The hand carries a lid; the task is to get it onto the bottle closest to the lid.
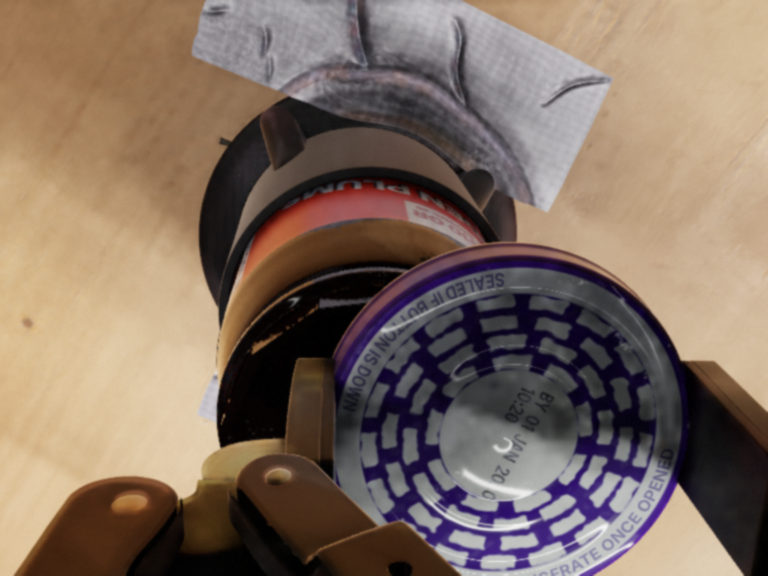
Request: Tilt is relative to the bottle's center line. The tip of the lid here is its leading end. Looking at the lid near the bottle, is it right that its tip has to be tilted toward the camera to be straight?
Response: Yes

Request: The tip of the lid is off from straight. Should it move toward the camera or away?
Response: toward

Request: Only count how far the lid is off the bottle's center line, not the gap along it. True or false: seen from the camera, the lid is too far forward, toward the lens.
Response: True

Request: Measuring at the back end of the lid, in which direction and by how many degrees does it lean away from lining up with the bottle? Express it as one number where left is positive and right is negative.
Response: -2°
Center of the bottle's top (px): [378, 443]
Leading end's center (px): [500, 419]
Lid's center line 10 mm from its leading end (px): [511, 441]
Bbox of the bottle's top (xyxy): [223, 300, 529, 571]
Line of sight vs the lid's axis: 25 degrees
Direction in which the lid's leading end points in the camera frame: [-0.06, -0.25, 0.97]
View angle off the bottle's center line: 30 degrees
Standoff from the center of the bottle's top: 6.2 mm
